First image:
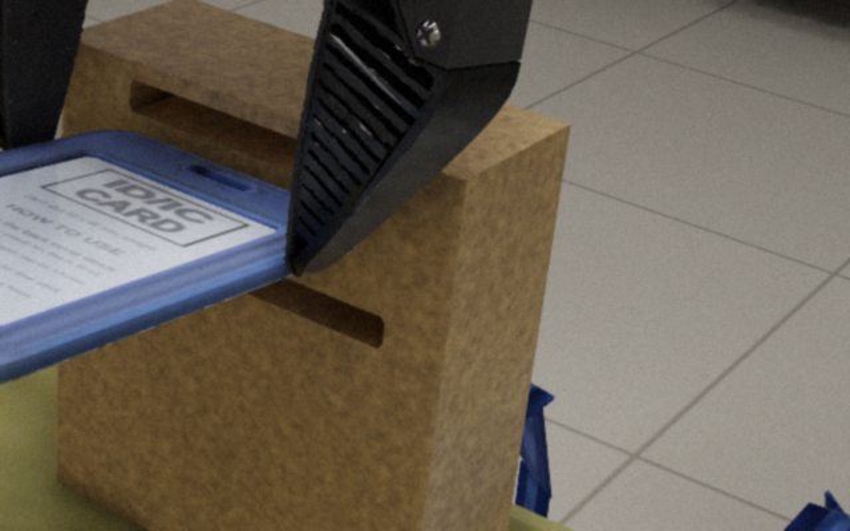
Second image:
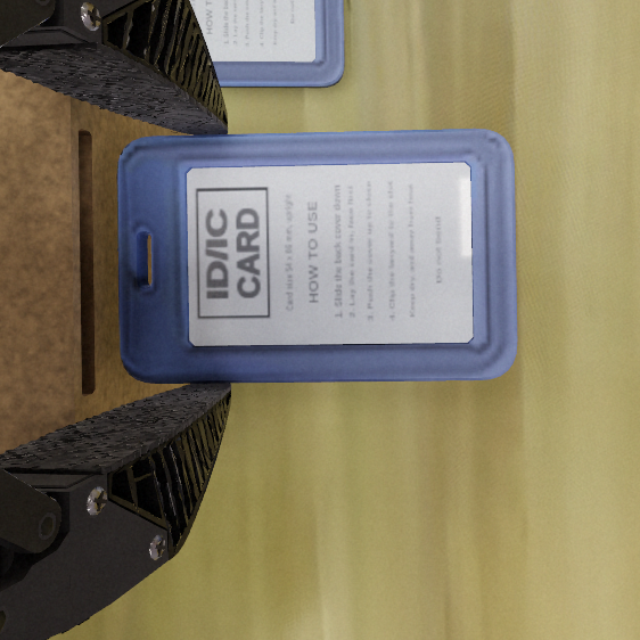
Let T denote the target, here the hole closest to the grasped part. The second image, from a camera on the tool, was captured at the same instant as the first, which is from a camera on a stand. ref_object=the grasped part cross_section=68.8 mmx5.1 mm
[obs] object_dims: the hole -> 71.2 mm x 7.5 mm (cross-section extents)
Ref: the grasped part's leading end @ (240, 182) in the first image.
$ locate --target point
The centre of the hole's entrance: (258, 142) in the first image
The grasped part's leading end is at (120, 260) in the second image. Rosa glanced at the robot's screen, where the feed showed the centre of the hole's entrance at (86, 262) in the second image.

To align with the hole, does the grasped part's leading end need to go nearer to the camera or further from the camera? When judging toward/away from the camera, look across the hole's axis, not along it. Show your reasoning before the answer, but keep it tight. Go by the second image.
The second image: leading end at (120, 260), hole at (86, 262)
The first image: leading end at (240, 182), hole at (258, 142)
Let g be the gap along the axis, d the offset away from the second image's camera, and s the offset downward in the second image
s ≈ -0.5 mm
In the second image it looks 8.3 mm out along the axis: 0.91 g + 0.42 d = 8.3
In the first image it looks 6.3 mm across the axis (down is positive): 0.81 d - 0.58 s = 6.3
Solving: g = 5.7 mm, d = 7.4 mm
Final answer: Nearer
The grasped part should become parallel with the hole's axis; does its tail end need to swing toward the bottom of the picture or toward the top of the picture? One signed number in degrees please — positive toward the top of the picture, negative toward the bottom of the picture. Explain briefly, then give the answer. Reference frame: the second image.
Leading end at (120, 260)
50 mm back along its center line: (297, 257)
If it were straight, that would be at (302, 258)
The difference has a component of 0.9 px toward the top of the picture
At about 3.55 px/mm, that's 0.9 / 3.55 = 0.3 mm
Its tail end leans asin(0.3 / 50) = 0° that way
Final answer: 0
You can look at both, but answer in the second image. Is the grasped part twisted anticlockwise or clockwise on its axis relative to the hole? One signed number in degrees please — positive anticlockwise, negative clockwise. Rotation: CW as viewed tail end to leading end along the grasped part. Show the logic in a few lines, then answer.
Across its leading end, its midline runs from (119, 153) to (122, 368)
Matched to the hole, that would run from (118, 152) to (123, 367)
So it's rolled about 0°
Final answer: 0
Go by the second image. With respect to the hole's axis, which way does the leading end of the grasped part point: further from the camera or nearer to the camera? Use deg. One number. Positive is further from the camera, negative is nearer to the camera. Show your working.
If it were straight, the grasped part would be seen about 68° from end-on
It's seen about 61° from end-on
Its tail end leans 68 - 61 = 7° nearer to the camera, so its leading end points further from the camera
Final answer: 7
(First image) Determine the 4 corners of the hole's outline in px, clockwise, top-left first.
(130, 78), (400, 176), (396, 211), (129, 110)
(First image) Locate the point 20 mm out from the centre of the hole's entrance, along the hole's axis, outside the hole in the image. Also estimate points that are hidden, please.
(196, 168)
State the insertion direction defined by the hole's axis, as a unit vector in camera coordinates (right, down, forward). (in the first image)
[0.54, -0.32, 0.77]
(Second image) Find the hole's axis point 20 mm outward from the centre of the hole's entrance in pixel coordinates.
(163, 261)
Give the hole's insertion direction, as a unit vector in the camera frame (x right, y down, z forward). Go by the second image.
[-1.00, 0.01, -0.08]
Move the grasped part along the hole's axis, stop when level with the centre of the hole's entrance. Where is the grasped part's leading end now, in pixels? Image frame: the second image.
(99, 260)
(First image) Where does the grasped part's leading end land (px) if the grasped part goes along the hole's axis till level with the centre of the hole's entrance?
(257, 175)
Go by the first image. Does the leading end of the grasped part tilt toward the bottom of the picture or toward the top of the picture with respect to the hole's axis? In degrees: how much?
Down, 5°
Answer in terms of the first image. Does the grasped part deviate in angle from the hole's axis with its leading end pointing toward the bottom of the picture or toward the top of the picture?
Down
